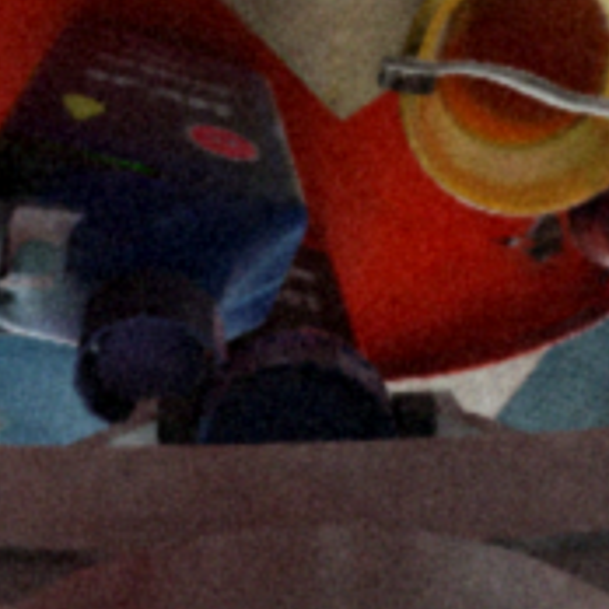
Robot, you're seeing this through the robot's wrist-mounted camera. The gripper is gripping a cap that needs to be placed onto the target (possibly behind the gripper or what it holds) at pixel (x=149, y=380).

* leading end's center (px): x=296, y=425
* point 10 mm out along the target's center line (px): x=148, y=404
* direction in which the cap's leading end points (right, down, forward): [-0.01, -0.16, 0.99]
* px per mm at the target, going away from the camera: 2.9
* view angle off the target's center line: 39.7°
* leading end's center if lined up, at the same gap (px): x=147, y=436
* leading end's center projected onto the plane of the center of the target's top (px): x=287, y=370
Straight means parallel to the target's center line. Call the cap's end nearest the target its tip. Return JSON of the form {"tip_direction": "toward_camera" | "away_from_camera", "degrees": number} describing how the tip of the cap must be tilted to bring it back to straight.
{"tip_direction": "toward_camera", "degrees": 25.0}
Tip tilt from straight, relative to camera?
25.0° away from the camera.
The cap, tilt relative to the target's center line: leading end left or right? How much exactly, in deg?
right, 6.0°
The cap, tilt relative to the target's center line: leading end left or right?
right
